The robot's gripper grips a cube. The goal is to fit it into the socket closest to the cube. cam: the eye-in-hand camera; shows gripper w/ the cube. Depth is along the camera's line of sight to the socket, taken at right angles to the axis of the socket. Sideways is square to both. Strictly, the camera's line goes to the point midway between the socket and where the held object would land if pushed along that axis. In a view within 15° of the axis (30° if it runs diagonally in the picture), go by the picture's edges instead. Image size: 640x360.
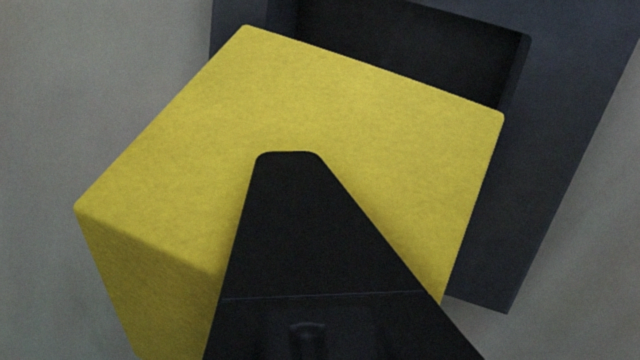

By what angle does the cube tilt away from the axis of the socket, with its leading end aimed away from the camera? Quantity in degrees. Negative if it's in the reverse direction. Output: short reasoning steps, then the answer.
If it were straight, the cube would be seen about 30° from end-on
It's seen about 49° from end-on
Its rear end leans 49 - 30 = 19° away from the camera, so its leading end points towards the camera
So: -19
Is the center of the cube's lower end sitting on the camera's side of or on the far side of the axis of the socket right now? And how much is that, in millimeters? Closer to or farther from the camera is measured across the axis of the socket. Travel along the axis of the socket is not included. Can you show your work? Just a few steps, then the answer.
Leading end at [351, 160], socket at [370, 123]
Gap along the axis ≈ 14.2 mm
Pushed straight in, it lands at [364, 137]
Its miss has a component of 15.3 px away from the camera
Scale that way ≈ 3.31 px/mm
Offset = 15.3 / 3.31 = 4.6 mm
So: far side, 4.6 mm
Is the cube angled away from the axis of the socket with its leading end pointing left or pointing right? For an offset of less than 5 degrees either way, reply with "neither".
neither
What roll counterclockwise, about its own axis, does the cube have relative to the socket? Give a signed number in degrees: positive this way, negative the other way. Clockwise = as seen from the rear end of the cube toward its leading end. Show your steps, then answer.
Across its leading end, its midline runs from [244, 119] to [468, 203]
Matched to the socket, that would run from [245, 122] to [469, 201]
So it's rolled about 2° clockwise
So: -2
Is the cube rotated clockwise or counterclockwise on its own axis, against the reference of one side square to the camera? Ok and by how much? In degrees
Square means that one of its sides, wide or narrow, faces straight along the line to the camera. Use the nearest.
counterclockwise, 12 degrees
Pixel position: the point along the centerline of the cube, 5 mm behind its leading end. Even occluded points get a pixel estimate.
[344, 173]
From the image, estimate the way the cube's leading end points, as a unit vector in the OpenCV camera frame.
[0.40, -0.68, 0.61]
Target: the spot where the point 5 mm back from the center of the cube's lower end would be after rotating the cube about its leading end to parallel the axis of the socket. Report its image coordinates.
[347, 169]
